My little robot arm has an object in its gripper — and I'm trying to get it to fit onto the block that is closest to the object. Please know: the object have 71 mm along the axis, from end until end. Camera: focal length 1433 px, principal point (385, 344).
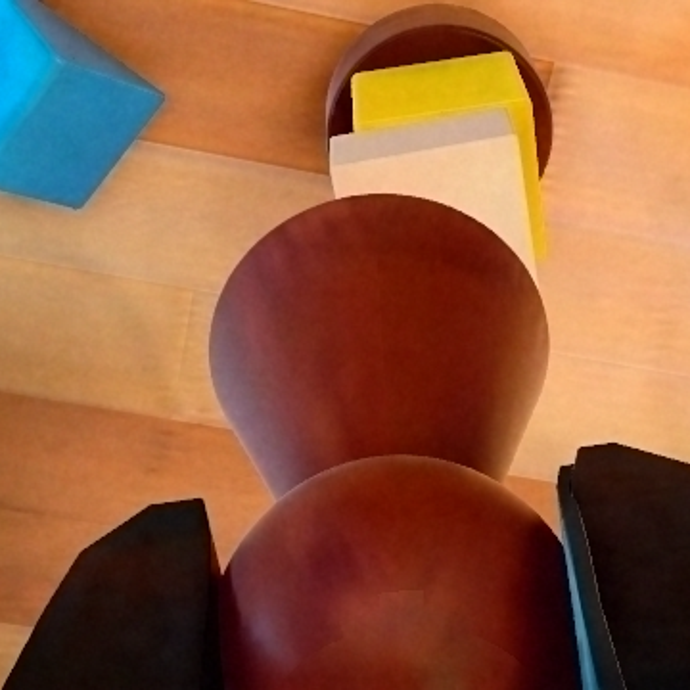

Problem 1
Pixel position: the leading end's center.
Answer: (379, 348)
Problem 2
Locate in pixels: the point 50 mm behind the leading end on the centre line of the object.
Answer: (402, 611)
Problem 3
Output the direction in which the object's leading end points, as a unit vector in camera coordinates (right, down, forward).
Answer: [-0.04, -0.44, 0.89]
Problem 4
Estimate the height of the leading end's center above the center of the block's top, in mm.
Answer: 53.1 mm
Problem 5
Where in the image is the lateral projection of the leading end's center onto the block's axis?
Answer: (467, 412)
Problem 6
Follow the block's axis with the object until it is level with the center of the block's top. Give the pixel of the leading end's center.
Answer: (368, 184)
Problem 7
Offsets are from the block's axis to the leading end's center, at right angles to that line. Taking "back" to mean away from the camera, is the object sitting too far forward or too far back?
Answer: too far forward
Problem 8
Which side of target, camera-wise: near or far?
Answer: Near.
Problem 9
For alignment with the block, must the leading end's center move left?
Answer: No
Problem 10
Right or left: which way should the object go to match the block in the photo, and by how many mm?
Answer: Right, 9.5 mm
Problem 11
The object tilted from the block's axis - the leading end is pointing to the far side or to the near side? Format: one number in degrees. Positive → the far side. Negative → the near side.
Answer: 1
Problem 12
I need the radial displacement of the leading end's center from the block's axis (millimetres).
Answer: 13.8 mm
